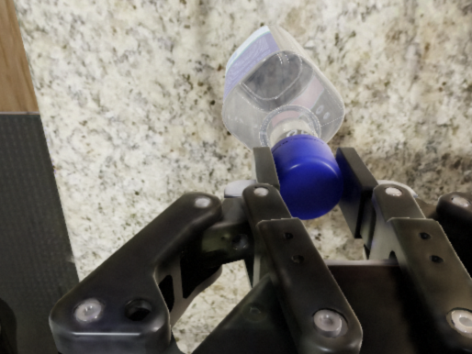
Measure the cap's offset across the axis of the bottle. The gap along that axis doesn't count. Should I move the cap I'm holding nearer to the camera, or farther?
I should move it farther.
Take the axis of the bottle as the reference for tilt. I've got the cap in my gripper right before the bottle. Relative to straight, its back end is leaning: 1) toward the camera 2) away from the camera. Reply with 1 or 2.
2
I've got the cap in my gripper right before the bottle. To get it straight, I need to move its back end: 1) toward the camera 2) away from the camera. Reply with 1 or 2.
1
